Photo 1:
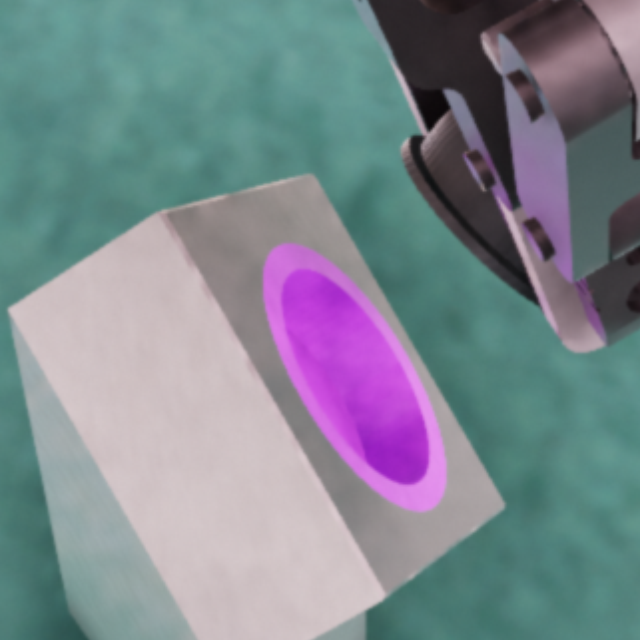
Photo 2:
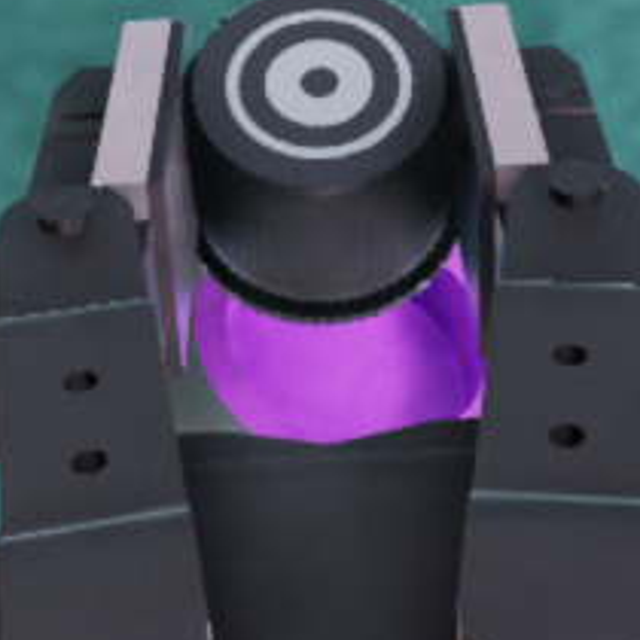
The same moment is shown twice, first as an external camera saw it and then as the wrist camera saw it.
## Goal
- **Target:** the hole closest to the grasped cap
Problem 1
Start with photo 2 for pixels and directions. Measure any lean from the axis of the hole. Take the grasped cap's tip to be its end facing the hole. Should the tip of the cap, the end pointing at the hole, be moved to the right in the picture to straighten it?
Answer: No
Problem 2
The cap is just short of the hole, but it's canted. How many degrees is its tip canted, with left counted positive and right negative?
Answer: -11°
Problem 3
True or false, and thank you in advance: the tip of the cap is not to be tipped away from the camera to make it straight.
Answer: True
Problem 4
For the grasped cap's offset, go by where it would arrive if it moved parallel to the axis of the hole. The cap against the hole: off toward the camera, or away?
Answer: toward the camera
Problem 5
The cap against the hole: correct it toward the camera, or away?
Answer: away
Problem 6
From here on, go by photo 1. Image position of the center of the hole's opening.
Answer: (357, 375)
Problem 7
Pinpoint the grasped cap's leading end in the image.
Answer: (488, 228)
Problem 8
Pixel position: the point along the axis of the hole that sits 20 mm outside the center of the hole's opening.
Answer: (479, 303)
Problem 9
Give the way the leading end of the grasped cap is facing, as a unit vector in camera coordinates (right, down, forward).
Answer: [-0.67, 0.67, 0.31]
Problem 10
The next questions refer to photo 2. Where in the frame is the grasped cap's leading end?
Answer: (324, 202)
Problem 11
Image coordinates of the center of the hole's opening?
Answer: (358, 332)
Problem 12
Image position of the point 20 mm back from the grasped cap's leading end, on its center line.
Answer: (319, 94)
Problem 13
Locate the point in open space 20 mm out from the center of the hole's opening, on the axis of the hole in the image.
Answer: (395, 232)
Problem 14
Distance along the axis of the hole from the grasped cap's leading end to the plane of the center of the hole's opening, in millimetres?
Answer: 24.7 mm
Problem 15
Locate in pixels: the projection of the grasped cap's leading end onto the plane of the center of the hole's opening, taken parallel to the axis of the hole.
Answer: (283, 328)
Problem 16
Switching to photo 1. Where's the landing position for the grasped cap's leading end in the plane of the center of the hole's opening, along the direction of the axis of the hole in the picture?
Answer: (339, 319)
